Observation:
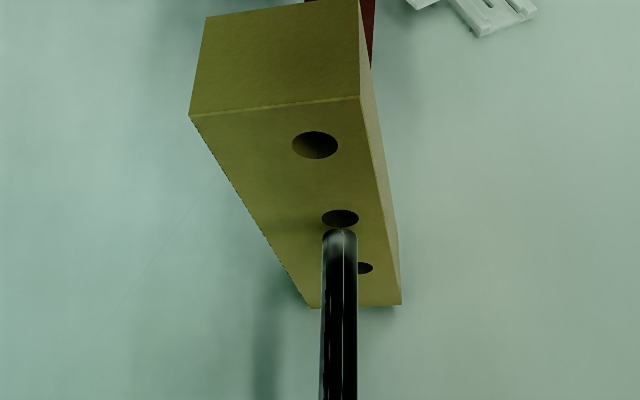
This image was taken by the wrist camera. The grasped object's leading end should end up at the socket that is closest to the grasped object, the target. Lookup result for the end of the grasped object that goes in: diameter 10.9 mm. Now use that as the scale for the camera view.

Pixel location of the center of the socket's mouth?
(340, 218)
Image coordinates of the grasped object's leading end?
(340, 233)
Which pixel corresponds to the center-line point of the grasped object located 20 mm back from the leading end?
(339, 295)
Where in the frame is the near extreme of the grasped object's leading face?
(340, 226)
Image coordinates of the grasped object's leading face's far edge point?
(340, 239)
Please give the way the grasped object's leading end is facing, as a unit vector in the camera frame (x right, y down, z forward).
[0.03, -0.90, 0.43]
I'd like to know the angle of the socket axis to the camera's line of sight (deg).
61
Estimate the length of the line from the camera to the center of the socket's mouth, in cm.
17.2 cm
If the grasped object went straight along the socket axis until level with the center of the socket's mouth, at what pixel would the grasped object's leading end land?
(340, 221)
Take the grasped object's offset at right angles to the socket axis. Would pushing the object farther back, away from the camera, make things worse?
Yes
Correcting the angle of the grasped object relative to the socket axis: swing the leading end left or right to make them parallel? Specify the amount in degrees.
1° left
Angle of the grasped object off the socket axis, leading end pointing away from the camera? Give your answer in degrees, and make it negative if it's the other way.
-5
